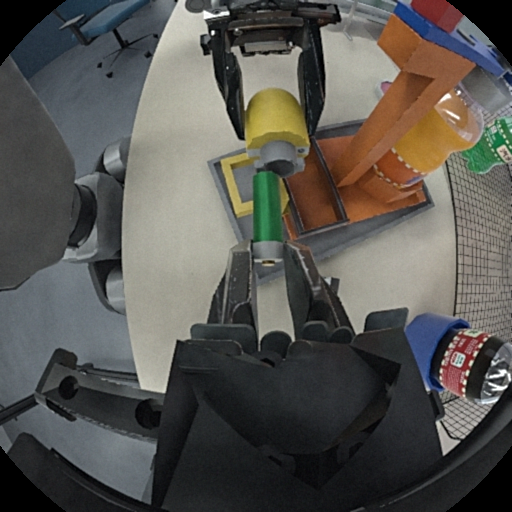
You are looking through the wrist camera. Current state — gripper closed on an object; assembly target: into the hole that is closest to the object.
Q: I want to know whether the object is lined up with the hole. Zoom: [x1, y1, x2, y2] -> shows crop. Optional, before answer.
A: [210, 130, 350, 270]
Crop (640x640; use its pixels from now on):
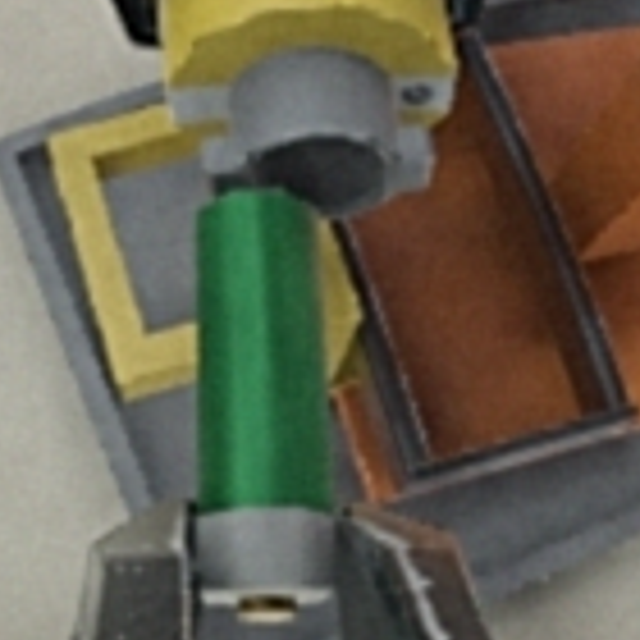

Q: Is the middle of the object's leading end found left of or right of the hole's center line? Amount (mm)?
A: left, 8 mm

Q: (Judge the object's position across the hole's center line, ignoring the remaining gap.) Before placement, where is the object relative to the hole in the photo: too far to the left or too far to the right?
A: It's too far to the left.

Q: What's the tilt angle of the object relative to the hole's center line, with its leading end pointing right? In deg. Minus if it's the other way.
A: +1.2

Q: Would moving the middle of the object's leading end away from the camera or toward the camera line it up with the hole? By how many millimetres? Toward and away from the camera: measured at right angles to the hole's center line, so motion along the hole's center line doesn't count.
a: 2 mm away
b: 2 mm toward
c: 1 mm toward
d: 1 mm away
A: b

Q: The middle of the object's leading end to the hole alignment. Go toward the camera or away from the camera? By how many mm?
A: toward, 2 mm

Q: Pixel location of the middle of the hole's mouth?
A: (318, 180)

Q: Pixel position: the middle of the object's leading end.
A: (255, 217)

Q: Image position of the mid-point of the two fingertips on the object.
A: (263, 527)

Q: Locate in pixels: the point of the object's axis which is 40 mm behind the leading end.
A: (265, 559)

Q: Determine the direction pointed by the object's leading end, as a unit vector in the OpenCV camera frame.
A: [-0.02, -0.99, 0.14]

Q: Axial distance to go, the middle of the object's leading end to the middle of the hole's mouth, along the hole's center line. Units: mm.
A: 3 mm

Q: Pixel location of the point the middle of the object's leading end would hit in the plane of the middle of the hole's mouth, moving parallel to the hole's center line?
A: (254, 195)
